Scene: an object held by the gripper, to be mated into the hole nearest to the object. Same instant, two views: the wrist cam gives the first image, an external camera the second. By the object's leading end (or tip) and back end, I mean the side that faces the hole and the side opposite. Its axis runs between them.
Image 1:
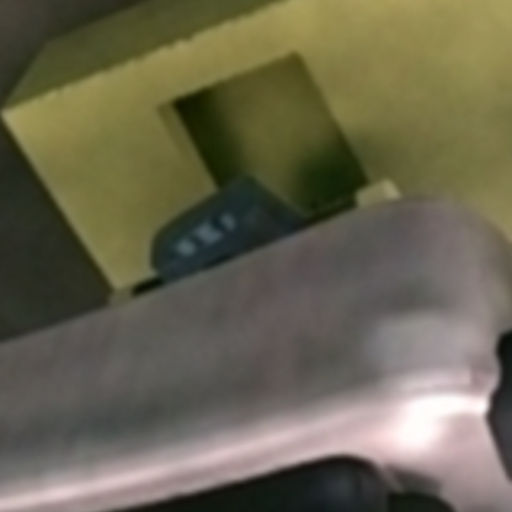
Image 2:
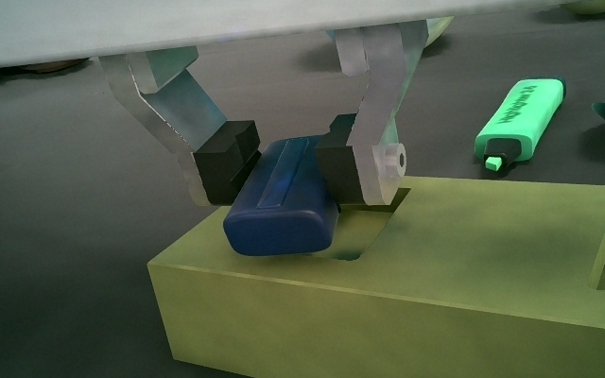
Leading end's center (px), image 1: [275, 254]
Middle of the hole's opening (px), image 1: [277, 176]
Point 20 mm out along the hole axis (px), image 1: [273, 246]
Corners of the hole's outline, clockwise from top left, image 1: [150, 107], [307, 46], [395, 236], [252, 283]
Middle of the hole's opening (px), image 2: [339, 217]
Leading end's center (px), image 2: [299, 212]
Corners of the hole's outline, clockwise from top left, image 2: [253, 249], [327, 183], [417, 188], [355, 261]
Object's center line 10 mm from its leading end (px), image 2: [290, 179]
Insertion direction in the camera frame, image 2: [0.16, 0.91, 0.38]
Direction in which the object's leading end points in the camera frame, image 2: [0.23, 0.83, 0.50]
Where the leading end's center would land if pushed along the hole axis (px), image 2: [303, 235]
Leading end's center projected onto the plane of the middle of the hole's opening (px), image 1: [277, 231]
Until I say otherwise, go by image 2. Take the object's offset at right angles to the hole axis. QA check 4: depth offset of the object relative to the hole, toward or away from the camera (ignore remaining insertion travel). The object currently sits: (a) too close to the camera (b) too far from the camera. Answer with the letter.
a
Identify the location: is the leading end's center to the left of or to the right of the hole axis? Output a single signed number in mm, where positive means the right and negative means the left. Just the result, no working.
-10.1
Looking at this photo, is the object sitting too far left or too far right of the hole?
It's sitting too far left.
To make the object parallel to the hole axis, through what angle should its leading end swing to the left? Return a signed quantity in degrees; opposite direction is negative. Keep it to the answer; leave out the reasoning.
5
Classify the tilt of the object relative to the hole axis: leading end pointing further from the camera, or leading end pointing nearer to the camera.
Further
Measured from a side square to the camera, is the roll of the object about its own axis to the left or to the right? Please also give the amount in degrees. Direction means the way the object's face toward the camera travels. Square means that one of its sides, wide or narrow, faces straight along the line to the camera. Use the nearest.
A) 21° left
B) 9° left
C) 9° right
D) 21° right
A
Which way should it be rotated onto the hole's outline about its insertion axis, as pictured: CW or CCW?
CW
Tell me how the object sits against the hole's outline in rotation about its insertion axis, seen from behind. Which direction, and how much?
Counterclockwise, 15 degrees
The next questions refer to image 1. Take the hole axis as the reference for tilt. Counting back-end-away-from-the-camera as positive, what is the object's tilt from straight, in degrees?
8 degrees
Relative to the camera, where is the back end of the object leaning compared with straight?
Away from the camera
